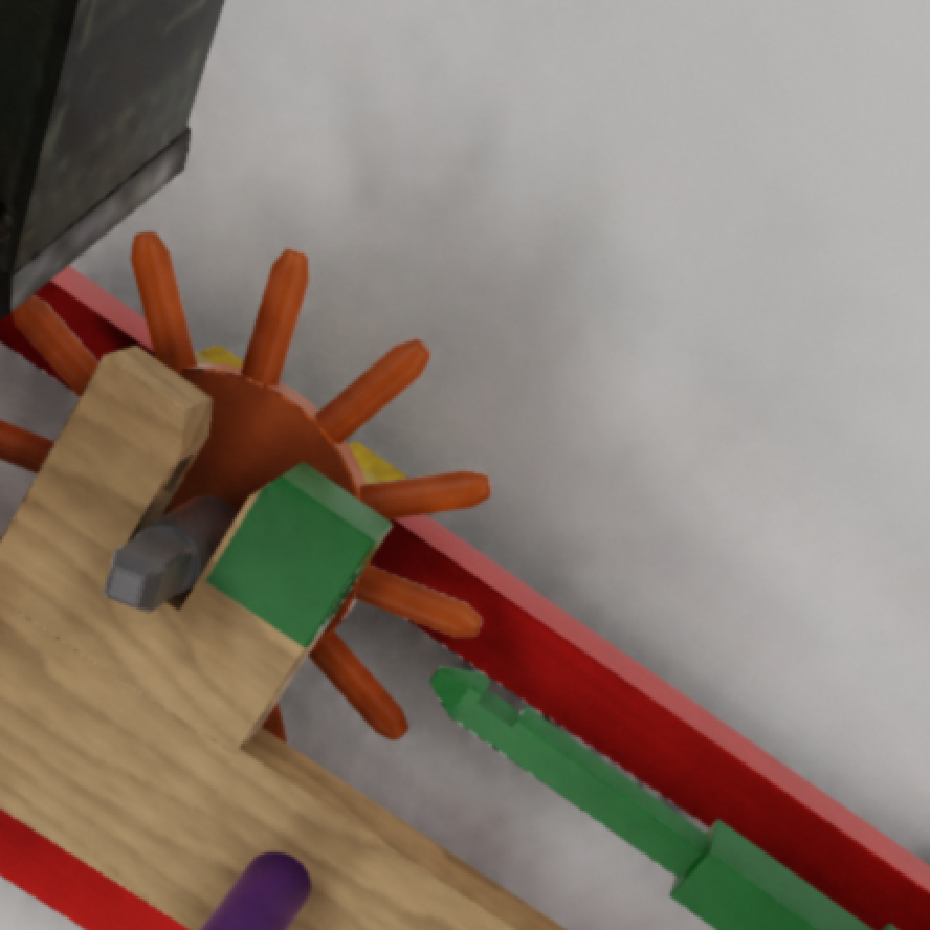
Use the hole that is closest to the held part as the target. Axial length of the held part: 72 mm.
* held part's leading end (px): [434, 673]

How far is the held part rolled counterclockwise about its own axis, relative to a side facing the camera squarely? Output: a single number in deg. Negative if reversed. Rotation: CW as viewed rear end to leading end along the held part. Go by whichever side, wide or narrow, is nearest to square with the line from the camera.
29
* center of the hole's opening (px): [344, 593]
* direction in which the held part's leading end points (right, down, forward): [-0.80, -0.58, -0.15]
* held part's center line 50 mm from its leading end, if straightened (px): [794, 913]
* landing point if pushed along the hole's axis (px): [334, 606]

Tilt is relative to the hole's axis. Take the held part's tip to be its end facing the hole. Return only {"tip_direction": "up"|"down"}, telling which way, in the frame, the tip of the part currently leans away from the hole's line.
{"tip_direction": "up"}

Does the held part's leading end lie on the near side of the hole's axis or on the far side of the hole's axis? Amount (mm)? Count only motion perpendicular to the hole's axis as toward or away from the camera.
Hard to tell from this view: somewhere between 14.0 mm to the near side and 4.0 mm to the far side. A closer look or another angle would help.

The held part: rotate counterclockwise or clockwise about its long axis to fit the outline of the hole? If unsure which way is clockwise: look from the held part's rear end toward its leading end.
clockwise

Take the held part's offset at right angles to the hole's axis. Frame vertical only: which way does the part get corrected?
Toward the top

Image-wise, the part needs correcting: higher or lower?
Higher

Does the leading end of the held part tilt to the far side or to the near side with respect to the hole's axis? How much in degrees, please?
0°
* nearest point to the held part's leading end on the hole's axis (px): [443, 659]
